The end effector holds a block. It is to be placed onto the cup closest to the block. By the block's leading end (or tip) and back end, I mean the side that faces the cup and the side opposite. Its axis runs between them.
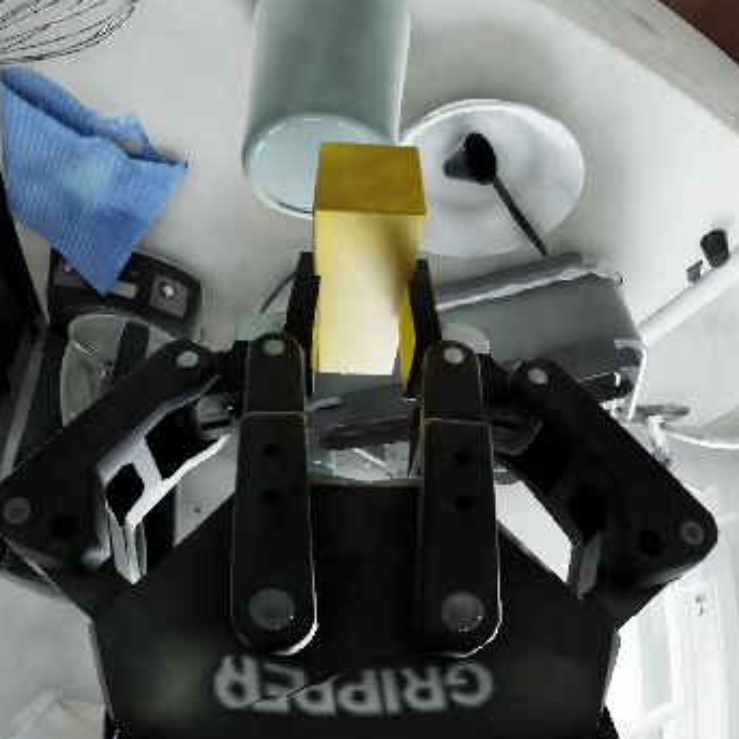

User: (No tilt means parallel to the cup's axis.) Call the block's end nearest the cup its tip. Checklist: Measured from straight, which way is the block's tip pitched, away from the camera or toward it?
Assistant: The tip is pitched 3° away from the camera.
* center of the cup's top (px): (317, 169)
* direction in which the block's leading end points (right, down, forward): [-0.01, -0.75, 0.66]
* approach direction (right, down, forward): [-0.02, -0.78, 0.62]
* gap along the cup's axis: 32.3 mm
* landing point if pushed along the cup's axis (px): (361, 177)
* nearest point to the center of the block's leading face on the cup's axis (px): (311, 236)
